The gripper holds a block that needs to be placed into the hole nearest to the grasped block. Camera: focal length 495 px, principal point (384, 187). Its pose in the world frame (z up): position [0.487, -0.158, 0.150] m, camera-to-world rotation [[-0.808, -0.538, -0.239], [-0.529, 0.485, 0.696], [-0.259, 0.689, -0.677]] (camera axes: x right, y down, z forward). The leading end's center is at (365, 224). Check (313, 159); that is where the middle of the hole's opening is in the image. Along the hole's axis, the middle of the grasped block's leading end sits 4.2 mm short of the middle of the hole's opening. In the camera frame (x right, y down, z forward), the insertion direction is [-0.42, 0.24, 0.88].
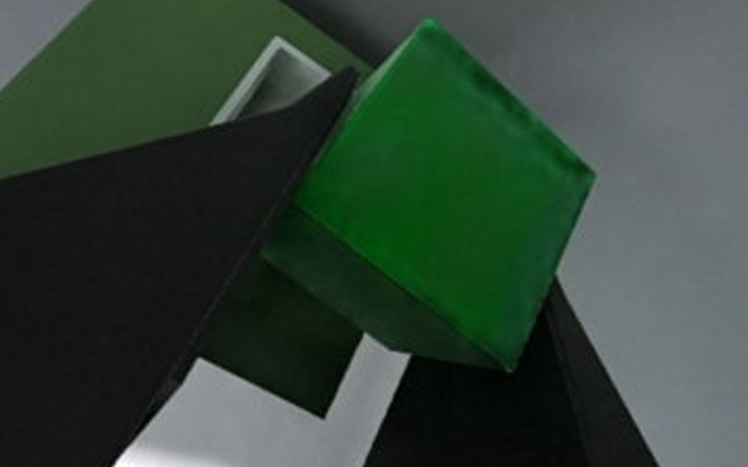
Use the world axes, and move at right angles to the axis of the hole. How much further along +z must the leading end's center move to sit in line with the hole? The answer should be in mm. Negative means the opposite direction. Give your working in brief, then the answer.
Move right ≈ -10.9 mm, along [-0.89, -0.15, -0.43]
Move down in the image ≈ -14.6 mm, along [-0.46, 0.29, 0.84]
z: -10.9 × -0.43 + -14.6 × 0.84 = -7.6 mm
=> -7.6
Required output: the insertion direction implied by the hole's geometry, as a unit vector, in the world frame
[0.00, 0.95, -0.32]
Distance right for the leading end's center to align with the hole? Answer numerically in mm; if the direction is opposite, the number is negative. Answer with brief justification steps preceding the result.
Leading end at (365, 224), hole at (313, 159)
Gap along the axis ≈ 4.2 mm
Pushed straight in, it lands at (358, 227)
Its miss has a component of 46.4 px right
Scale that way ≈ 4.27 px/mm
Offset = 46.4 / 4.27 = 10.9 mm
=> -10.9
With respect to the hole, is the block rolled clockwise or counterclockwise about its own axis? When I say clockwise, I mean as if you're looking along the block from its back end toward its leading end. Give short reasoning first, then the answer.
Across its leading end, its midline runs from (293, 167) to (432, 277)
Matched to the hole, that would run from (288, 174) to (435, 270)
So it's rolled about 6° clockwise
=> clockwise
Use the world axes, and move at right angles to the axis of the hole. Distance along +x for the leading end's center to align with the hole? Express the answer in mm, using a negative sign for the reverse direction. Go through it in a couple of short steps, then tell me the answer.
Move right ≈ -10.9 mm, along [-0.89, -0.15, -0.43]
Move down in the image ≈ -14.6 mm, along [-0.46, 0.29, 0.84]
x: -10.9 × -0.89 + -14.6 × -0.46 = 16.4 mm
=> 16.4
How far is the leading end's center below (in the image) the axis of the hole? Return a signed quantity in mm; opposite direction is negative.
14.6
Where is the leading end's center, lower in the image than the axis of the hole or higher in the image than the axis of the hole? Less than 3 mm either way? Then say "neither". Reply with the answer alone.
lower
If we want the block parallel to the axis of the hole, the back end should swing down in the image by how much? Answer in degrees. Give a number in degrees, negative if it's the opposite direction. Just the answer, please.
-1
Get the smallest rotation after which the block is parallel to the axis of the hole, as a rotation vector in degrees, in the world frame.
[1, 0, 1]
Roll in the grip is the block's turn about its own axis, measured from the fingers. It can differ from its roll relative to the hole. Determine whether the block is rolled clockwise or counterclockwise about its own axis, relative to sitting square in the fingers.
clockwise
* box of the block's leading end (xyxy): [236, 105, 467, 352]
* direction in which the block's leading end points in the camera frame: [-0.43, 0.21, 0.88]
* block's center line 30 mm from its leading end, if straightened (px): (436, 193)
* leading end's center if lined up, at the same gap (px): (319, 153)
